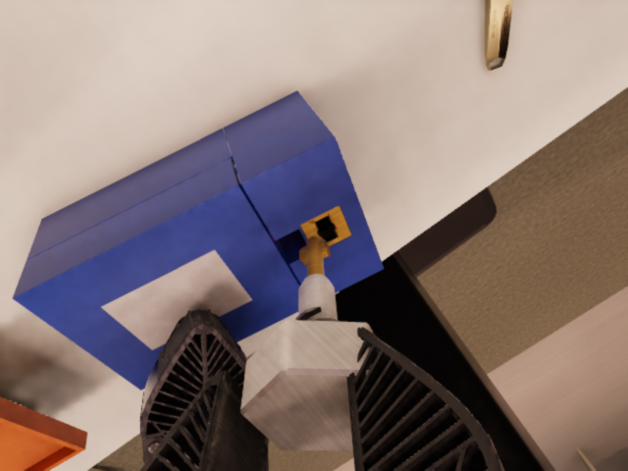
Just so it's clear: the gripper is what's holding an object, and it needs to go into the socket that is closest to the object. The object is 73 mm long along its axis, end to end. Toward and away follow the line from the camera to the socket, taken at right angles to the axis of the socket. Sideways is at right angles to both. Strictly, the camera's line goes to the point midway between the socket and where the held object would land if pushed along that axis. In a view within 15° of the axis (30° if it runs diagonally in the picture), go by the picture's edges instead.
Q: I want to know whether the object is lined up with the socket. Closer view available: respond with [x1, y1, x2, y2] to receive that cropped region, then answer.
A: [240, 190, 390, 340]
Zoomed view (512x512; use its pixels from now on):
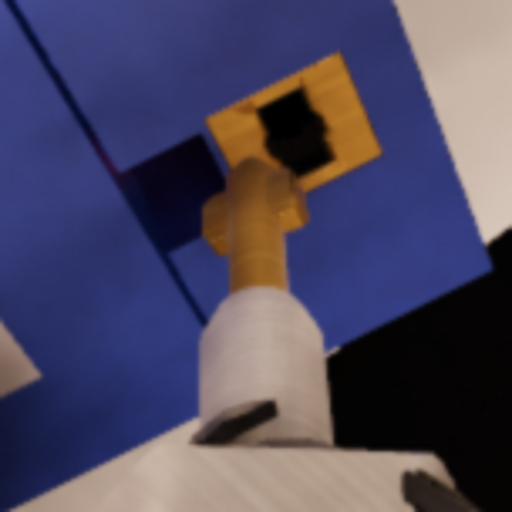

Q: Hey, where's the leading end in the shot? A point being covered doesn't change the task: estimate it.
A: (252, 165)

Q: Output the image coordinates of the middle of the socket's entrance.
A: (296, 137)

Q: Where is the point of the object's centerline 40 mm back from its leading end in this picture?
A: (265, 432)

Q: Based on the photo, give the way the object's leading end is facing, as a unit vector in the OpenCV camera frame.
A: [-0.03, -0.60, 0.80]

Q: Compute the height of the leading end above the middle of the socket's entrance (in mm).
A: 10 mm

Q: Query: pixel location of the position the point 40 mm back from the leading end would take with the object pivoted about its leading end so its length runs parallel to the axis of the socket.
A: (378, 422)

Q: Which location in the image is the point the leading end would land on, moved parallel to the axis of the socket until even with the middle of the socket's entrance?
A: (228, 117)

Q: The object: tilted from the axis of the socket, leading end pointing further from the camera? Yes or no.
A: yes

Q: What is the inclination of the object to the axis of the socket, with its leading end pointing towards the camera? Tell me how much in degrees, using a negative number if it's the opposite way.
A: -6

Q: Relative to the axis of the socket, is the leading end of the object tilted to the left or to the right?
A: right

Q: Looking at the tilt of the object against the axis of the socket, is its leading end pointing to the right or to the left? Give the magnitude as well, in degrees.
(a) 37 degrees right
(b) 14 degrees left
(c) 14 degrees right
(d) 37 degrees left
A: c

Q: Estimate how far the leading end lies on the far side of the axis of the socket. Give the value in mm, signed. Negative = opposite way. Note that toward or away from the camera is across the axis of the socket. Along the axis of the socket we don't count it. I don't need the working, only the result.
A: -8

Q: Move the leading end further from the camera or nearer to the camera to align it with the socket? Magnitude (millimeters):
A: further, 8 mm

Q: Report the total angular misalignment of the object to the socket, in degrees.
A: 15 degrees
